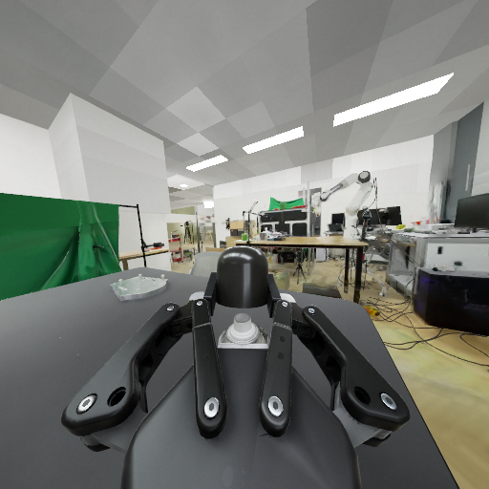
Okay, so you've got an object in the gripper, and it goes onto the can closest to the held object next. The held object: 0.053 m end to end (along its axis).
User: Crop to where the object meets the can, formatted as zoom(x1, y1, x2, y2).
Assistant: zoom(170, 230, 300, 360)
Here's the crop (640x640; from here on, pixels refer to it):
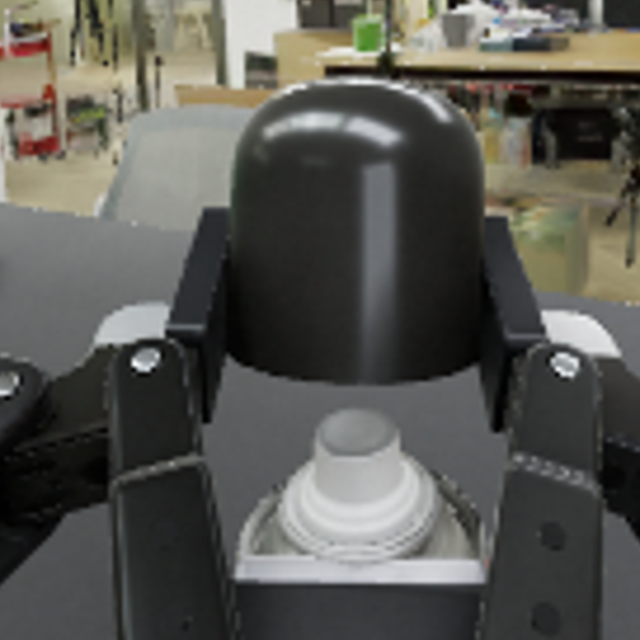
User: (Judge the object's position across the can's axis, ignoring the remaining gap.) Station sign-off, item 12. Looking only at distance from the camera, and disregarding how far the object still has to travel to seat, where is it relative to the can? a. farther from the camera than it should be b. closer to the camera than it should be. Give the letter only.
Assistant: a
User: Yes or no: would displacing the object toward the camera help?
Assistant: Yes
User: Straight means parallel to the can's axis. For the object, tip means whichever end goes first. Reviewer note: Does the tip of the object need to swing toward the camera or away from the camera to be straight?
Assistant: The tip needs to swing 13° away from the camera.
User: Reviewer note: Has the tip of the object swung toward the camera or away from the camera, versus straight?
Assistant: The tip has swung 13° toward the camera.
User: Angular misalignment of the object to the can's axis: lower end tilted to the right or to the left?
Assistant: Left
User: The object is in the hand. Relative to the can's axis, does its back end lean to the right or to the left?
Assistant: Right
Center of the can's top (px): [355, 430]
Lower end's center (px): [353, 341]
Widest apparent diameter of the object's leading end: 263 px
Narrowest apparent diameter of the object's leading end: 74 px
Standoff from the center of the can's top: 0.0161 m
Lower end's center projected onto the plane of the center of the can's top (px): [357, 415]
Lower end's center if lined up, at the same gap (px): [351, 353]
